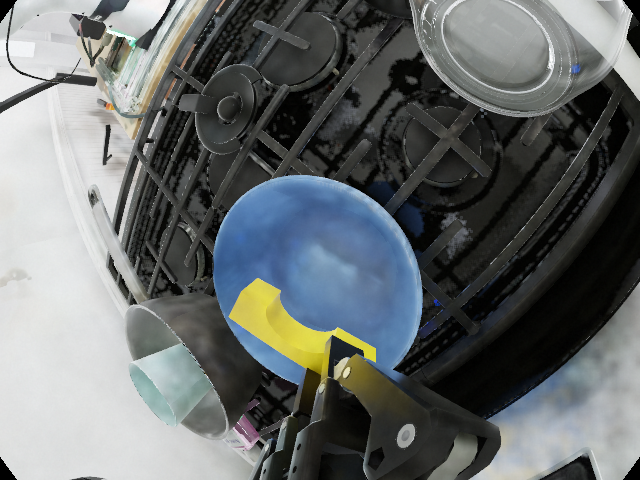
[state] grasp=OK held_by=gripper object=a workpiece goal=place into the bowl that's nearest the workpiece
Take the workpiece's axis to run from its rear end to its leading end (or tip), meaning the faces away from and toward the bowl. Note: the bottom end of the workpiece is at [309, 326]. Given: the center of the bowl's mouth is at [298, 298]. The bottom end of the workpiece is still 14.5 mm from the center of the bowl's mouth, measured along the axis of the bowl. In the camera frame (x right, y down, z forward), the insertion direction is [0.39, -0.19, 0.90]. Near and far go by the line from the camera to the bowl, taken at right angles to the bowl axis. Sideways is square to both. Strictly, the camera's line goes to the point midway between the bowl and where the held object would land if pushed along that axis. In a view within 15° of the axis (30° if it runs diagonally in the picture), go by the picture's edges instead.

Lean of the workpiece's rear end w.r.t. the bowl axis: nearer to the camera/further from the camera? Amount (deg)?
Nearer, 8.2°

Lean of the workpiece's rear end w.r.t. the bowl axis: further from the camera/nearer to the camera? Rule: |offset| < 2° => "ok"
Nearer

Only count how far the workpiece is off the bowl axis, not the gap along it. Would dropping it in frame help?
No

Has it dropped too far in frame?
Yes

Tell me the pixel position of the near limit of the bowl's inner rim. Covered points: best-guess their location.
[380, 213]

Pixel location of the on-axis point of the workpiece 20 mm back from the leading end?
[301, 342]

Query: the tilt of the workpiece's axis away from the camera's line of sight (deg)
32.6°

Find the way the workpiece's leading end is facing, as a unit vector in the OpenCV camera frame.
[0.20, -0.19, 0.96]

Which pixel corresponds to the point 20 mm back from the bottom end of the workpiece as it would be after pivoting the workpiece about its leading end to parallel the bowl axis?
[294, 341]

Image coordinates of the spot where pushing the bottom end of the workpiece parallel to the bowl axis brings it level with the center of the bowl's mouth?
[317, 316]
